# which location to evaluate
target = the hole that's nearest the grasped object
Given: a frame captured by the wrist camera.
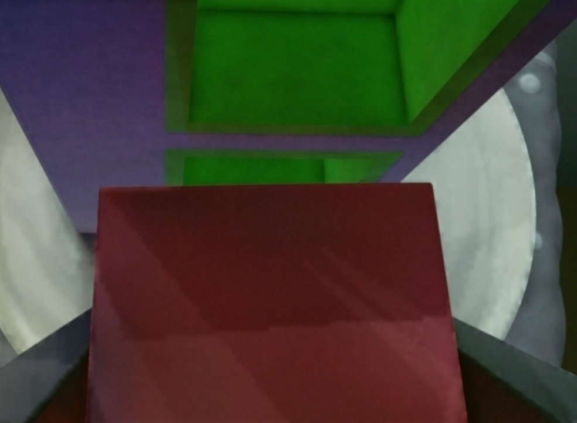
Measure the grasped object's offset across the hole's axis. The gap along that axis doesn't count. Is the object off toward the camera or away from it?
away
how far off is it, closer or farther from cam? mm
farther, 8.0 mm
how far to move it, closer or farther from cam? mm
closer, 8.0 mm
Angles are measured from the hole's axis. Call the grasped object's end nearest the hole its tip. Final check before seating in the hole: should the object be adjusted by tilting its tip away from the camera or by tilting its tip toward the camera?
It should be adjusted by tilting its tip 2° toward the camera.
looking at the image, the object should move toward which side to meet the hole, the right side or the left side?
the right side
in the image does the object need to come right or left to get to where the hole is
right
